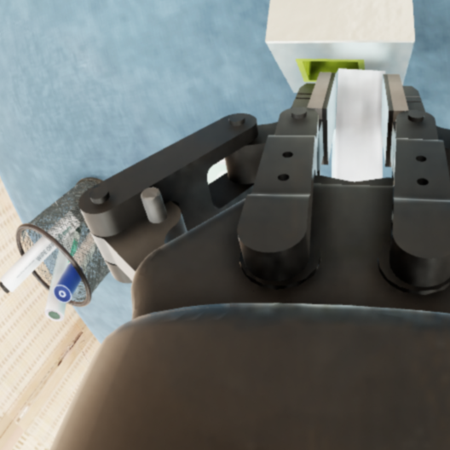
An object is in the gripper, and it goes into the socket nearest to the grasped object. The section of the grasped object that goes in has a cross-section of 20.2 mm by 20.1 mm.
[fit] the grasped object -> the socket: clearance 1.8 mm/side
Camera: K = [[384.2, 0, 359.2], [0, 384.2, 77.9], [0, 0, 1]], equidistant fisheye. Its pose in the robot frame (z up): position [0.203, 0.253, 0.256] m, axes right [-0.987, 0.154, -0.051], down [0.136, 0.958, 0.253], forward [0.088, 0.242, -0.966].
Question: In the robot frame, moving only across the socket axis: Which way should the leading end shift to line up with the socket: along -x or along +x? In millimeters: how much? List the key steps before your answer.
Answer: Move right ≈ -11.6 mm, along [-0.98, 0.18, -0.08]
Move farther from the camera ≈ 2.4 mm, along [0.17, 0.55, -0.82]
x: -11.6 × -0.98 + 2.4 × 0.17 = 11.8 mm
So: +x, 11.8 mm
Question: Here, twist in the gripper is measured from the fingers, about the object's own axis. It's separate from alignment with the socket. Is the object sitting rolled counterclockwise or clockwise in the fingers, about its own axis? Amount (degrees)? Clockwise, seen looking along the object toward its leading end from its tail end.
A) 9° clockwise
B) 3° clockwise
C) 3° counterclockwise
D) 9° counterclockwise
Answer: A
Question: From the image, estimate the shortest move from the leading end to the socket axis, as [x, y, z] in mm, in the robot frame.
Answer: [11.8, -0.8, -1.0]
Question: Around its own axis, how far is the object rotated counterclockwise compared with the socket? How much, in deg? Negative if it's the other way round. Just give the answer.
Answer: -9
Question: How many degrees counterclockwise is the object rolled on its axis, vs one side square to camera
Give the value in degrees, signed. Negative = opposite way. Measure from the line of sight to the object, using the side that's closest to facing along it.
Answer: -8
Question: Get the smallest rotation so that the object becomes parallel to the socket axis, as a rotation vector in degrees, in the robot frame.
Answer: [-1, 0, 0]
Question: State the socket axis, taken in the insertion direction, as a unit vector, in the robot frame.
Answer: [-0.10, -0.82, -0.57]
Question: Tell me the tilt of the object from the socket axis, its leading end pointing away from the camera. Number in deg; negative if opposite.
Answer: 1
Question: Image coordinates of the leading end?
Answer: (358, 74)
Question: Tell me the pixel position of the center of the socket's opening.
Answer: (332, 71)
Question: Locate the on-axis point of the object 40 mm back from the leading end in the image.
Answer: (358, 167)
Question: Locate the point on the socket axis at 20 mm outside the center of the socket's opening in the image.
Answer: (330, 115)
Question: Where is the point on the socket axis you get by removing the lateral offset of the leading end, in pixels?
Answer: (332, 76)
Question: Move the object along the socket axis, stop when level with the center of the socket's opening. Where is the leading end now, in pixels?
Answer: (358, 70)
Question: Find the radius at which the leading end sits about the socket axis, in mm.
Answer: 11.9 mm
